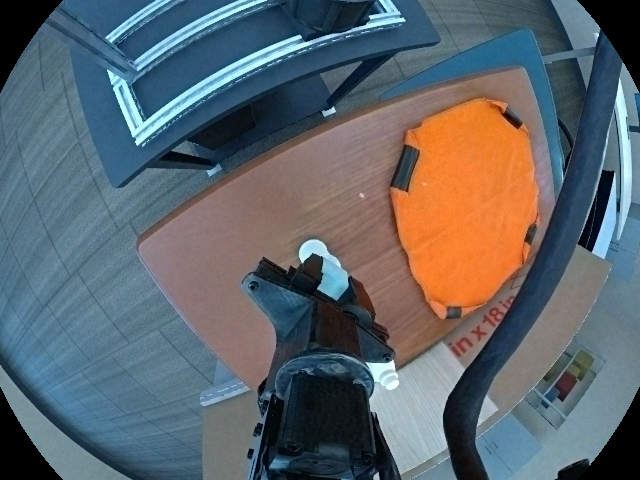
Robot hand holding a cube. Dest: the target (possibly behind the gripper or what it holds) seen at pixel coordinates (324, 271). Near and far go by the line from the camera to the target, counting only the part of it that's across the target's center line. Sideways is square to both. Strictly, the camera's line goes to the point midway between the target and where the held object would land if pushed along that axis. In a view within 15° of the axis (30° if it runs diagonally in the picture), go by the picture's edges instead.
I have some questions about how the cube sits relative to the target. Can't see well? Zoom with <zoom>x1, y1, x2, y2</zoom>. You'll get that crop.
<zoom>280, 220, 380, 320</zoom>
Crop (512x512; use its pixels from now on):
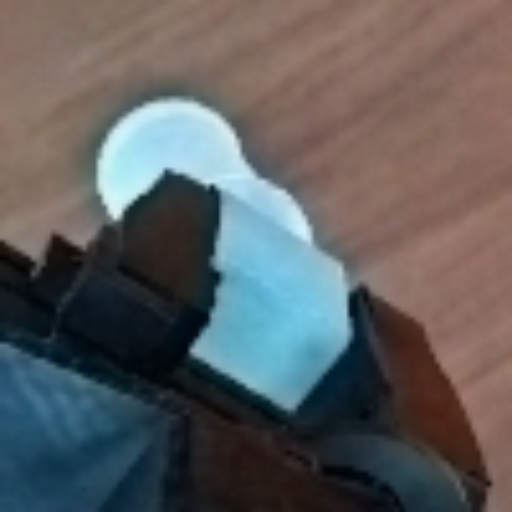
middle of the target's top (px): [227, 264]
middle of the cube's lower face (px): [237, 281]
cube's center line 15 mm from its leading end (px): [233, 327]
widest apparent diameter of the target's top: 183 px
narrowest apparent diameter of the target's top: 163 px
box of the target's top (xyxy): [136, 177, 315, 347]
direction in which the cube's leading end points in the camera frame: [0.06, -0.31, 0.95]
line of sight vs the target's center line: 27°
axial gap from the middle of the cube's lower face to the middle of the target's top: 6.4 mm
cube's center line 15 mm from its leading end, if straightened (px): [261, 322]
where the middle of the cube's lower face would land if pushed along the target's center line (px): [227, 266]

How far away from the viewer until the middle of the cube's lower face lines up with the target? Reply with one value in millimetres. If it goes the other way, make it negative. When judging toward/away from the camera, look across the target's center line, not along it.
-0.2

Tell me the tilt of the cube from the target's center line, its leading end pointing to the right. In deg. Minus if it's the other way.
15

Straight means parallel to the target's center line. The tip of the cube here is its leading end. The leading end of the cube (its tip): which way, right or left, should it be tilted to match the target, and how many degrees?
Left, 15°

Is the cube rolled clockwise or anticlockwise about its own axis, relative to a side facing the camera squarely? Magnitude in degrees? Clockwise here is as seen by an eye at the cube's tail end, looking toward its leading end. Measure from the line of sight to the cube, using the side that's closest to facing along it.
clockwise, 31°
